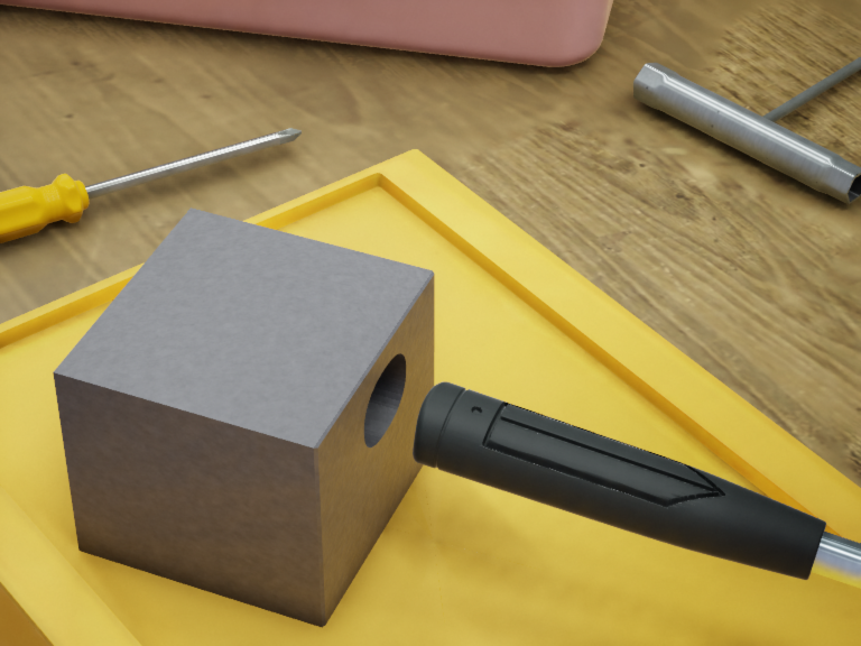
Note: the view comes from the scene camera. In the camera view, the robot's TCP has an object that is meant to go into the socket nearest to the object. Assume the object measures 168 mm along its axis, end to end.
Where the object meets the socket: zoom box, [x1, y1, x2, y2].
[190, 136, 700, 646]
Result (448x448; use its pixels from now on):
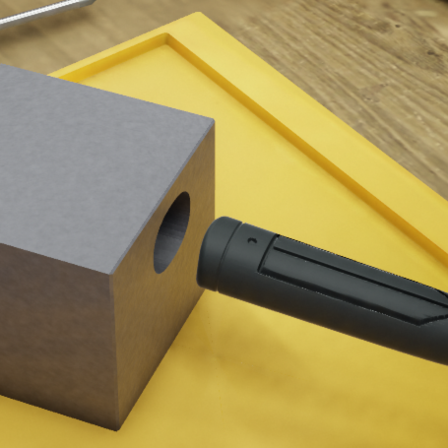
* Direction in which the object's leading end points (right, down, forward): [-0.93, -0.31, 0.21]

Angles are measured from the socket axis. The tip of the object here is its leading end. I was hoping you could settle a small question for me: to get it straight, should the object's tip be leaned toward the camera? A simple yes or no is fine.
No

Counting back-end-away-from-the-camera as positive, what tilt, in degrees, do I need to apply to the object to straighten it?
-6 degrees

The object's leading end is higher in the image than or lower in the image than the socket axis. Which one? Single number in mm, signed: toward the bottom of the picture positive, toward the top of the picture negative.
1.5

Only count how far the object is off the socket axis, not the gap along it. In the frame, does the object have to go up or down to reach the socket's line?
It has to go up in the frame.
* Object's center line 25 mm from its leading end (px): [306, 282]

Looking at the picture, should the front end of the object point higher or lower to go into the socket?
lower
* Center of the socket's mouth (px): [172, 232]
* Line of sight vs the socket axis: 72°
